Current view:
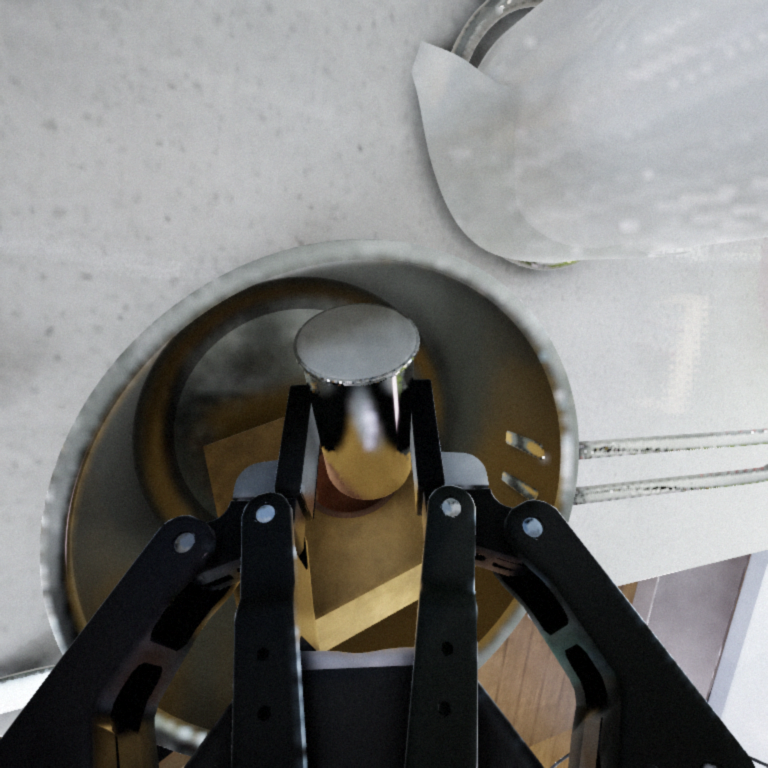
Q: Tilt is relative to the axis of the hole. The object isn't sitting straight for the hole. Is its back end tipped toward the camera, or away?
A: Toward

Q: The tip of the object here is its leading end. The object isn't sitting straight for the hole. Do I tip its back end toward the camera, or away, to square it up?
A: Away

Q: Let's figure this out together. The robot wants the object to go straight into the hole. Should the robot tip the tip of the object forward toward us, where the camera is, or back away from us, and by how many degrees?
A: Forward toward us, 4 degrees.

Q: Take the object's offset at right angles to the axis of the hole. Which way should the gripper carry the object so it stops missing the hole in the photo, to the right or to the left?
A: It should carry it to the left.

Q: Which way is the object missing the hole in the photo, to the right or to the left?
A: It's missing it to the right.

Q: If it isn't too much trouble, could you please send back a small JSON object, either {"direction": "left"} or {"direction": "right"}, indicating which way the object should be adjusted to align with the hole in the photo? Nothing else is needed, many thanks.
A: {"direction": "left"}
